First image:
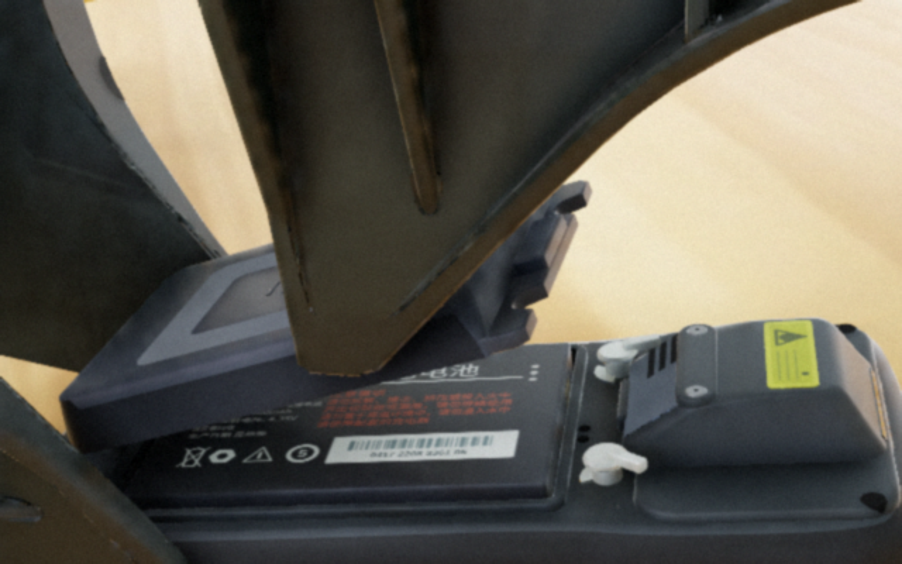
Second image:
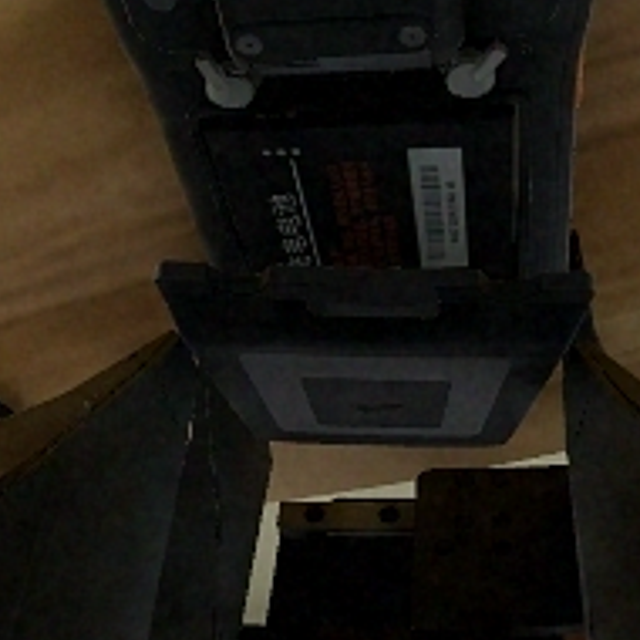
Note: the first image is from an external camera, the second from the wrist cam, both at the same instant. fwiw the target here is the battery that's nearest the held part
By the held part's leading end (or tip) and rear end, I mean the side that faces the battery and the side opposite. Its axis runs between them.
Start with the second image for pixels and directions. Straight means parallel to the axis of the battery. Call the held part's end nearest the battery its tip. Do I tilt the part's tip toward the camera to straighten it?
No.
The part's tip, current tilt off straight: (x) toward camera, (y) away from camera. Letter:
x
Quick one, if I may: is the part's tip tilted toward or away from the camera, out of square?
Toward
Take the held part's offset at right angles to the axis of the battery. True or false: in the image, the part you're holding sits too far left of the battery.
False
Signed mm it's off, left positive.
-0.7 mm
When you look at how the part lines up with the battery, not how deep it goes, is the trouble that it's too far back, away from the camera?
Yes
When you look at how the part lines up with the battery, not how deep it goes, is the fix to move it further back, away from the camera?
No
